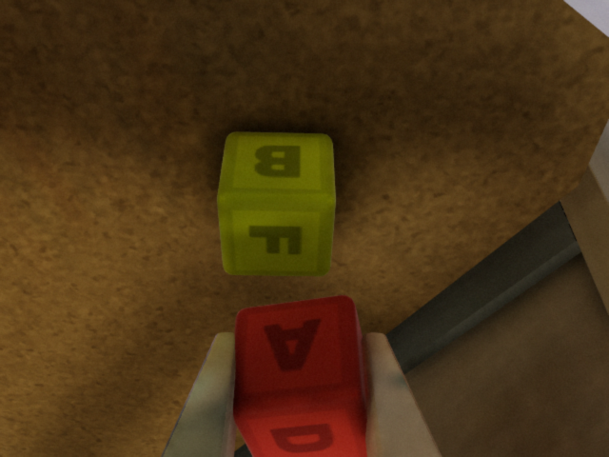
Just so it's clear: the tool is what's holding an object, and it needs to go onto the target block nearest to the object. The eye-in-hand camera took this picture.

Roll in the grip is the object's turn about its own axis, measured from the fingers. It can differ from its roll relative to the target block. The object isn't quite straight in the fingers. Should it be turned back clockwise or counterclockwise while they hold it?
It should be turned back clockwise, 12 degrees.

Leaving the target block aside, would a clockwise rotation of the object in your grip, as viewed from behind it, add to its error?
No

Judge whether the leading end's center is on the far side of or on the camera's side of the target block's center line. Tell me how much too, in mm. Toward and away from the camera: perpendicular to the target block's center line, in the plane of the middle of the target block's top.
Far side, 19.2 mm

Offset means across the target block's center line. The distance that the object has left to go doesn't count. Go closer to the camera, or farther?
Closer.

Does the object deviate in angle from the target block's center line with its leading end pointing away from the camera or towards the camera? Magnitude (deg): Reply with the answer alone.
0°

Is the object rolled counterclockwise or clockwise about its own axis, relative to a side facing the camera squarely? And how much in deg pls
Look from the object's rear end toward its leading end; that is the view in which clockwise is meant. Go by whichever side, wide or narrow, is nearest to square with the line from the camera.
Counterclockwise, 11°

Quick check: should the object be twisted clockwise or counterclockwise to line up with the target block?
clockwise

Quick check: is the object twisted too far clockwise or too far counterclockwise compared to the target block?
counterclockwise
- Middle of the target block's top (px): (276, 242)
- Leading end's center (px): (304, 332)
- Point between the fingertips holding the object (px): (300, 353)
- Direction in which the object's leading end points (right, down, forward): [-0.01, -0.69, 0.72]
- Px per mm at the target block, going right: 3.3
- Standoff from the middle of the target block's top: 18.7 mm
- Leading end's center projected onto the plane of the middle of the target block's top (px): (304, 285)
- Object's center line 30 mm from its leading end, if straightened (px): (304, 423)
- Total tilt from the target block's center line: 0°
